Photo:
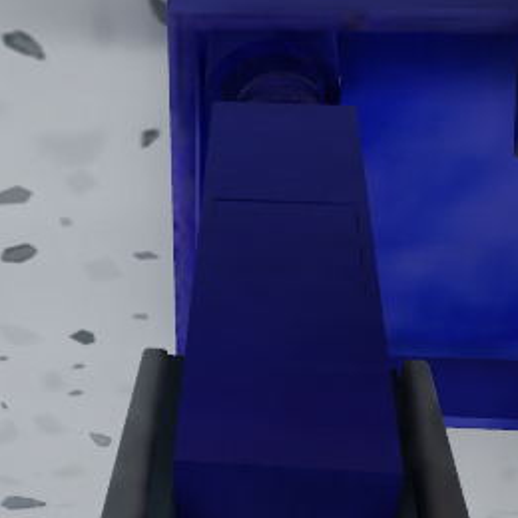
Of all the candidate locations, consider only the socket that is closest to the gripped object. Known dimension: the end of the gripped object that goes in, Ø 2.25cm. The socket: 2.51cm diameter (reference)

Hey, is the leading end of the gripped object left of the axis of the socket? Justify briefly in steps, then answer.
Leading end at (279, 109), socket at (272, 96)
Gap along the axis ≈ 4.8 mm
Pushed straight in, it lands at (279, 96)
Its miss has a component of 7.5 px right
Scale that way ≈ 4.18 px/mm
Offset = 7.5 / 4.18 = 1.8 mm
Answer: no
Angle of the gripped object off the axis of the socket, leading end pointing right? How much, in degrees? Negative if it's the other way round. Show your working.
Leading end at (279, 109)
50 mm back along its center line: (280, 229)
If it were straight, that would be at (282, 263)
The difference has a component of 2.1 px left
At about 5.01 px/mm, that's 2.1 / 5.01 = 0.4 mm
Its tail end leans asin(0.4 / 50) = 0° that way
Answer: 0
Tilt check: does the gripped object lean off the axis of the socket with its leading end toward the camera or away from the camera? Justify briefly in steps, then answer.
Leading end at (279, 109)
50 mm back along its center line: (280, 229)
If it were straight, that would be at (282, 263)
The difference has a component of 30.7 px toward the camera
At about 3.45 px/mm, that's 30.7 / 3.45 = 8.9 mm
Its tail end leans asin(8.9 / 50) = 10° that way, so its leading end points away from the camera
Answer: away
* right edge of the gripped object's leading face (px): (323, 107)
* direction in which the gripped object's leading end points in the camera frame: [0.09, -0.61, 0.79]
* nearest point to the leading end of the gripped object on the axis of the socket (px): (272, 109)
